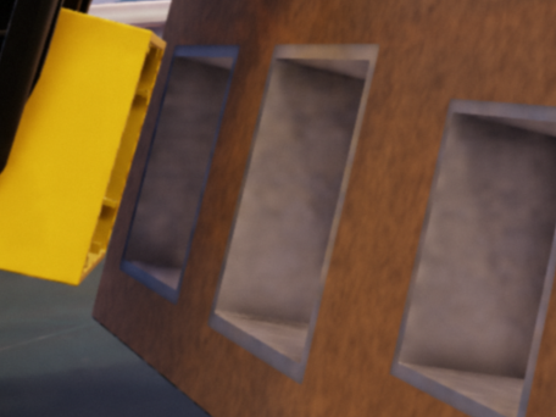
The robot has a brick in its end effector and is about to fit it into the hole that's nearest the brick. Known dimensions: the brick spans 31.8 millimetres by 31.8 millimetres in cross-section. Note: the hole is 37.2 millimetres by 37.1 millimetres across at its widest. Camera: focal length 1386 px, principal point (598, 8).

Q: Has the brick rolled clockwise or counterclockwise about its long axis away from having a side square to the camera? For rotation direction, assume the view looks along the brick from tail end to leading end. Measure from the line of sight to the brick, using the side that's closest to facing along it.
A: Clockwise
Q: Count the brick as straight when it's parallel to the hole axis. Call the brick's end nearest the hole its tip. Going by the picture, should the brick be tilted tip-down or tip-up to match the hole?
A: tip-up
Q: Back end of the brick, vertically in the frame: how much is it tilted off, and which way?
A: 3°, up
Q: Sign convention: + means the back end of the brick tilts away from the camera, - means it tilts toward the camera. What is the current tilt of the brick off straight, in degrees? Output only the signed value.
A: +17
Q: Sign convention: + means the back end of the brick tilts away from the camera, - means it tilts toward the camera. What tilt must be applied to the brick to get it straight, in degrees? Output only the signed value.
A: -17
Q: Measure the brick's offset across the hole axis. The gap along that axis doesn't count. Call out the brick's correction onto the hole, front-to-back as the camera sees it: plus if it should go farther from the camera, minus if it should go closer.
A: -10.5 mm
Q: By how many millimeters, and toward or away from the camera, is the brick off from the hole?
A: 10.5 mm away from the camera.
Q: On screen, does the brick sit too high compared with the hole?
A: Yes
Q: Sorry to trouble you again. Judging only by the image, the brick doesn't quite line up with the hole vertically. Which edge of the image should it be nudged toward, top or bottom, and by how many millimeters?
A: Bottom, 1.5 mm
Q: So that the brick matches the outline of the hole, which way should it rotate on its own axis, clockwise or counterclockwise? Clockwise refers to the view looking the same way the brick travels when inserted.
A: Counterclockwise
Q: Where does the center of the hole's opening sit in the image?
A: (286, 195)
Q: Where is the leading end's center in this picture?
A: (126, 153)
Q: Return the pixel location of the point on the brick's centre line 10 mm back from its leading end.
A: (49, 134)
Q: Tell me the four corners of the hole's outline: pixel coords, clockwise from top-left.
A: (275, 58), (370, 60), (300, 364), (214, 313)
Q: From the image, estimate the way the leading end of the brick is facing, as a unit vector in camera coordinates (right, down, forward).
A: [0.94, 0.27, 0.22]
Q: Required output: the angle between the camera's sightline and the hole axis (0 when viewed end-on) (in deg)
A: 71°
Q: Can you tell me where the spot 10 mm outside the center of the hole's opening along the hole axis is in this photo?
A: (213, 181)
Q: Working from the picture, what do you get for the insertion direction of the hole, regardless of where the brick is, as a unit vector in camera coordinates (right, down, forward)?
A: [0.84, 0.25, 0.49]
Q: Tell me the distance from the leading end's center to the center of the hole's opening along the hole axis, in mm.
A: 19.1 mm
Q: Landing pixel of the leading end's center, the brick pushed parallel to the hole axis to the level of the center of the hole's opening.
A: (264, 180)
